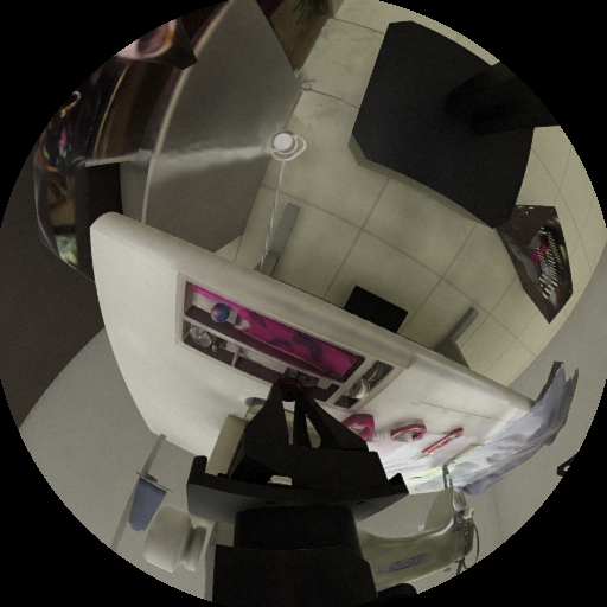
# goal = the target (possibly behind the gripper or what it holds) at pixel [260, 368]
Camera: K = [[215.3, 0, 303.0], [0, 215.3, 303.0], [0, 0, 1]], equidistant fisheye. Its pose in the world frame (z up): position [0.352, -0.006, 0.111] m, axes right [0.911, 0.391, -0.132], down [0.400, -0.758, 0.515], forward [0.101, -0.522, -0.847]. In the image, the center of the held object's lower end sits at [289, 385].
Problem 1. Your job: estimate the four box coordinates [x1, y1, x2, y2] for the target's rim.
[233, 346, 291, 386]
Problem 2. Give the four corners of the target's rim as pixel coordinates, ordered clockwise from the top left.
[239, 346], [291, 368], [279, 386], [233, 367]
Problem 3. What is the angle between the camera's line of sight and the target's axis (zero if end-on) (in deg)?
52
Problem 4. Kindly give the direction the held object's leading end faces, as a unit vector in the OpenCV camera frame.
[-0.05, -0.40, 0.92]
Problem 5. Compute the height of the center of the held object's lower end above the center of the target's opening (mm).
10
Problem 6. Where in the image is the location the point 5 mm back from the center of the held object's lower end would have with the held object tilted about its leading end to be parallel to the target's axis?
[287, 390]
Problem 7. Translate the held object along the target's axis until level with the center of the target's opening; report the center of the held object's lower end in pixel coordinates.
[291, 376]
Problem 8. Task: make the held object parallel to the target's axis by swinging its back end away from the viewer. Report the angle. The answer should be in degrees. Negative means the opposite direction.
10
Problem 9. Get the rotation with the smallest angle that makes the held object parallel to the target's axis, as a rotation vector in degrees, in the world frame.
[11, -7, 0]
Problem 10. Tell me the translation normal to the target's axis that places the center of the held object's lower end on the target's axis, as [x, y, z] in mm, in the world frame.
[-25.6, -4.4, 0.0]
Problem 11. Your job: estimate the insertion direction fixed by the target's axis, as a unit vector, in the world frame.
[0.00, 0.00, -1.00]
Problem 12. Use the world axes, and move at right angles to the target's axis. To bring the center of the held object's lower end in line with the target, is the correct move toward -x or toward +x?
-x
